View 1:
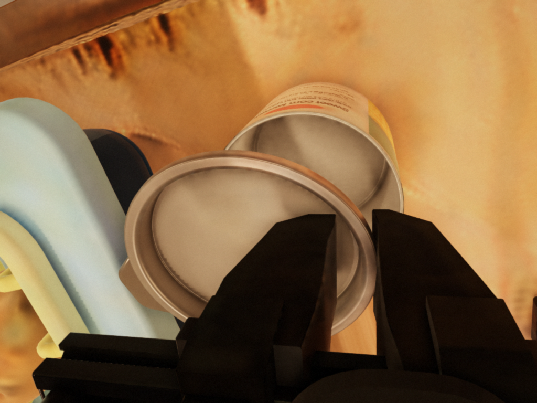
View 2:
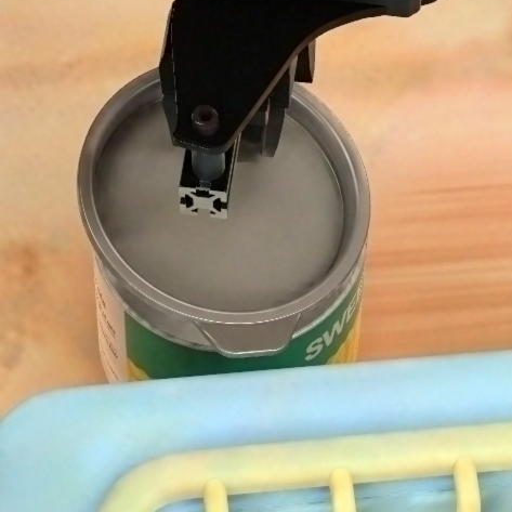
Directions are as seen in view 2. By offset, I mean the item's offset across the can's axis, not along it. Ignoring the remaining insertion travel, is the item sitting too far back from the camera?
No.

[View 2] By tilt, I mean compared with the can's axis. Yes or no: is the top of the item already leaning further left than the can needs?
no

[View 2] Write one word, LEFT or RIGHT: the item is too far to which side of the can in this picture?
LEFT

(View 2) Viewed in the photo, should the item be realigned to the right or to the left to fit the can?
Right

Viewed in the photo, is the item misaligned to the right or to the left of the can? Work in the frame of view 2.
Left
